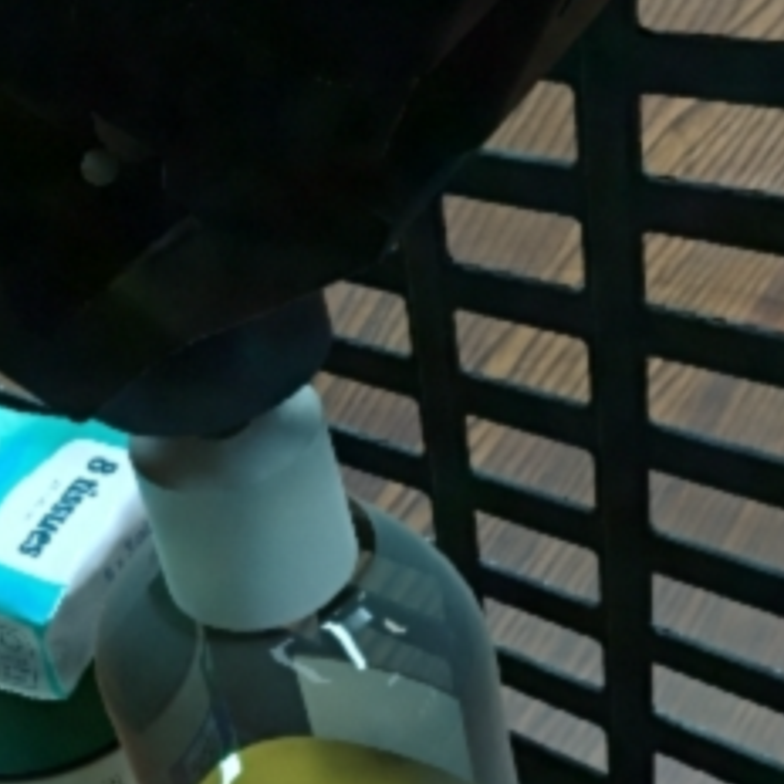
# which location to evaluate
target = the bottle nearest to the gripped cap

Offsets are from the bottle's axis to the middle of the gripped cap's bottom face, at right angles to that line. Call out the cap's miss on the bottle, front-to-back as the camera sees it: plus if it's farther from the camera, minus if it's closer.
-5.0 mm
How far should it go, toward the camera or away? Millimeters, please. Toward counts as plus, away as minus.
-5.0 mm
